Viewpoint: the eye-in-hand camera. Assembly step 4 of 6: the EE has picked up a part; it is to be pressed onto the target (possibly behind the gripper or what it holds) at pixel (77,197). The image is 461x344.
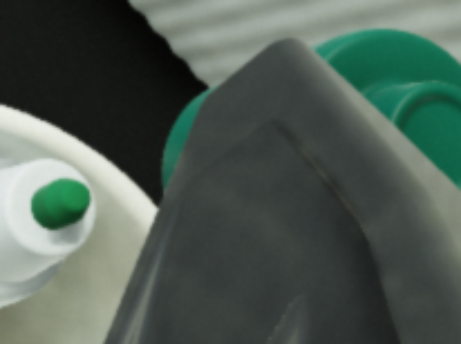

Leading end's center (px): [246, 176]
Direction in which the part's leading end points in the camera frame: [-0.46, 0.18, 0.87]
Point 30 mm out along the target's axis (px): [202, 175]
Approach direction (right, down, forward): [-0.47, 0.16, 0.87]
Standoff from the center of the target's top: 35 mm
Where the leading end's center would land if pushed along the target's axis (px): [93, 201]

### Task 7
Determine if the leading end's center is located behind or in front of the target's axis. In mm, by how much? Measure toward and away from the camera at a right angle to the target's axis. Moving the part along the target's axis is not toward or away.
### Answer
2 mm behind

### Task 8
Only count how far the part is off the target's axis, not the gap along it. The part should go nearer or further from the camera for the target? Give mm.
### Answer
Nearer, 2 mm.

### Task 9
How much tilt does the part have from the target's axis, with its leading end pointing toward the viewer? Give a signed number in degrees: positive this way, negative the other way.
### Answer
0
